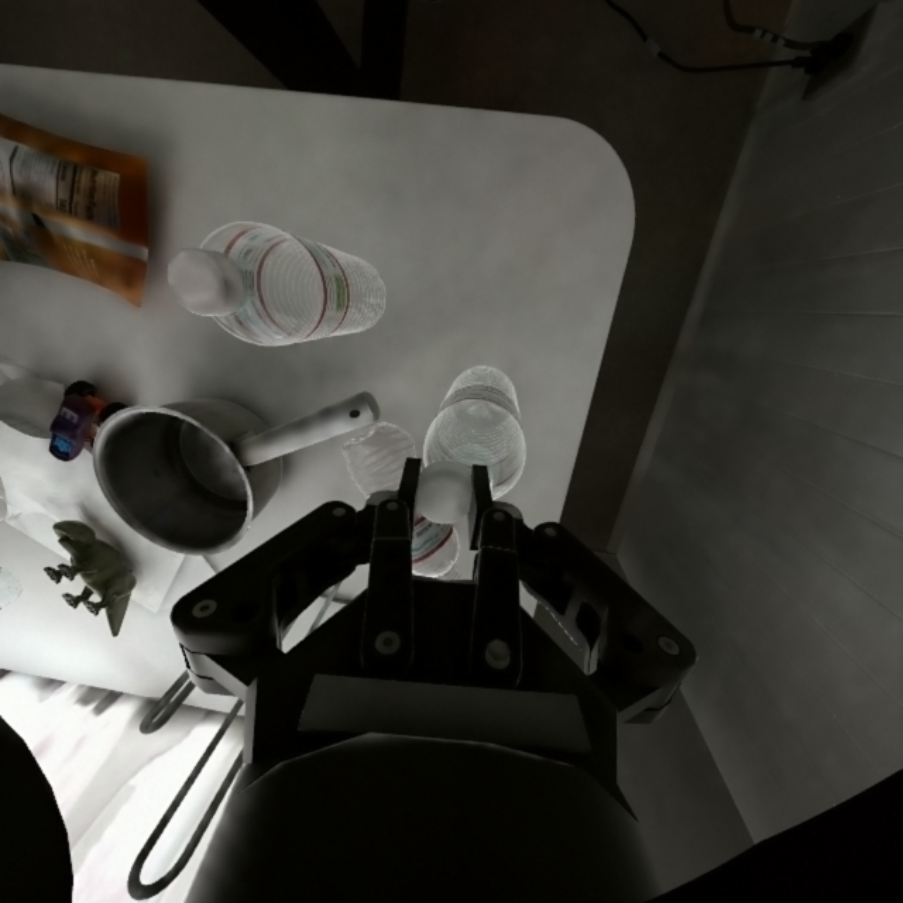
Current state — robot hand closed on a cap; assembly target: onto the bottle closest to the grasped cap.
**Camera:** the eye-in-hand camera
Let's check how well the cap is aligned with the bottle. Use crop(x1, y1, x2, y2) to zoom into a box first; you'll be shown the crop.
crop(380, 360, 560, 540)
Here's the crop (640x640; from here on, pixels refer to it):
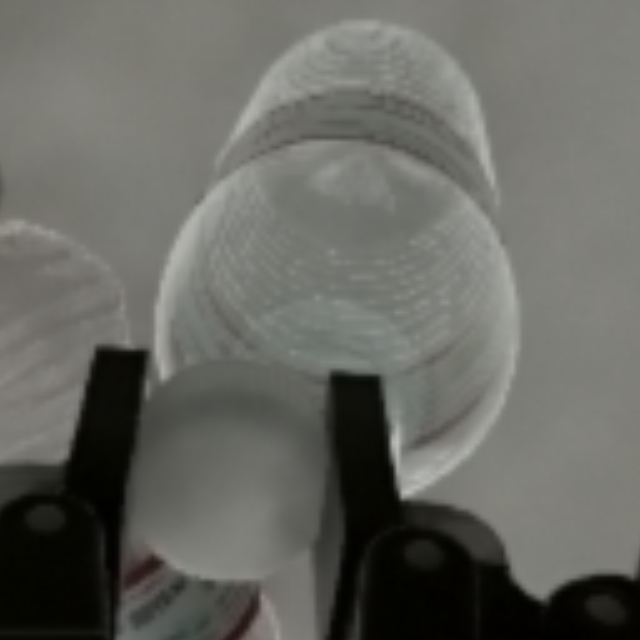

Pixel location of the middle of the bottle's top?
[319, 421]

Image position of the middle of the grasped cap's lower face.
[230, 455]

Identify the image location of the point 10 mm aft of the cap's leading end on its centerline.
[229, 485]

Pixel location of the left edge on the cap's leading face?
[129, 437]

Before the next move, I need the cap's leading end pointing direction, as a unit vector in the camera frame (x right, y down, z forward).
[-0.01, -0.29, 0.96]

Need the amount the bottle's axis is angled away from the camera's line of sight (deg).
26 deg

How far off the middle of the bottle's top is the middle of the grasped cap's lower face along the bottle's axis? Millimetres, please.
17.8 mm

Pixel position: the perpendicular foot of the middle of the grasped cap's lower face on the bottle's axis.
[311, 479]

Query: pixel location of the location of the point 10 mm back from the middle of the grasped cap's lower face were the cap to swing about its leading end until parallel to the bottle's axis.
[220, 491]

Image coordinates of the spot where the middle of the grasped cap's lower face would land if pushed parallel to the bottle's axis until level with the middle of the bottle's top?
[245, 399]
